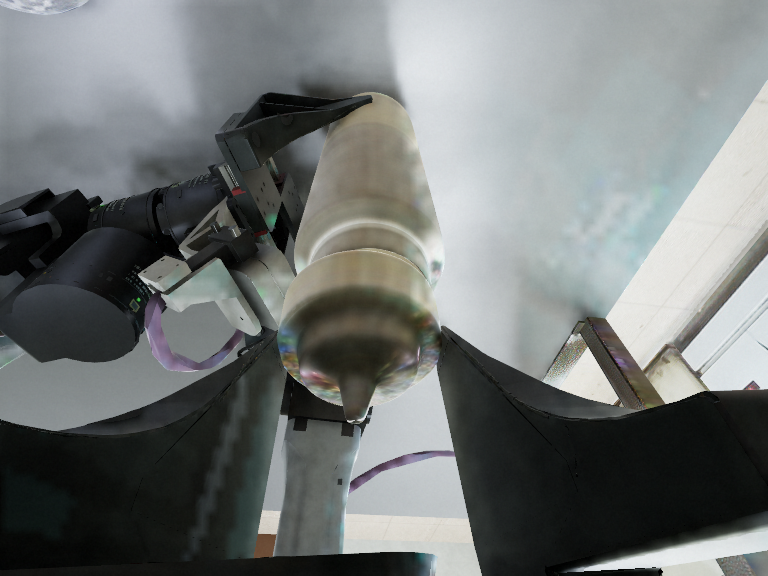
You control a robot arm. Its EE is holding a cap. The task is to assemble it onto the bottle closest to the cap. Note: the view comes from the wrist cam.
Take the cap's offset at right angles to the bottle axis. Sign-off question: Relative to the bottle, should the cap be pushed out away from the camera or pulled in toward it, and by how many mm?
Out away from the camera, 2.6 mm

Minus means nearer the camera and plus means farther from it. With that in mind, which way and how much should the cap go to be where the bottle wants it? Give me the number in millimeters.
+2.6 mm

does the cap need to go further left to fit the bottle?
no

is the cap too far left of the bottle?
yes
